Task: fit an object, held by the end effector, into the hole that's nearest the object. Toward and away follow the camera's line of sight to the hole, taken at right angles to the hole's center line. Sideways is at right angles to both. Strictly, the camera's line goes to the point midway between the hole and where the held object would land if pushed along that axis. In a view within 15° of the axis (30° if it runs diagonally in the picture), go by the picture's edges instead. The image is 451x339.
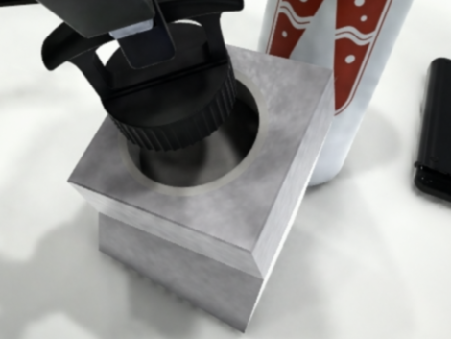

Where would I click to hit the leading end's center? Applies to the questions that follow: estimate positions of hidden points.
(174, 98)
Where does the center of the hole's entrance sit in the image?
(191, 125)
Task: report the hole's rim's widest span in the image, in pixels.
137
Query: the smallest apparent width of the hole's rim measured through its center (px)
112
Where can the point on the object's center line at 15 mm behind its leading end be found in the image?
(166, 80)
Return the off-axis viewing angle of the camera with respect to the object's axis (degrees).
42.3
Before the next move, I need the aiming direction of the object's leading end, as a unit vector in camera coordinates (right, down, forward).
[0.23, 0.52, 0.82]
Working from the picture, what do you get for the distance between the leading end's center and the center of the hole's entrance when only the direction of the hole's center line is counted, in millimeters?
4
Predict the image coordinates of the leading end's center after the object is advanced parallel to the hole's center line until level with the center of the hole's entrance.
(176, 102)
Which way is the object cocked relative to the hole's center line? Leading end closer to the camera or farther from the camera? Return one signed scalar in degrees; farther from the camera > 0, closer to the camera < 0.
-4.0
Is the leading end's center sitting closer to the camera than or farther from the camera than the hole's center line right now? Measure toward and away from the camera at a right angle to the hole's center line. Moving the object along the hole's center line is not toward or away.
Farther
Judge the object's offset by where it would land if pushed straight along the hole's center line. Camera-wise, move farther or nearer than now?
Nearer
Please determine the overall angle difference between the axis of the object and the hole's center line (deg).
4.0
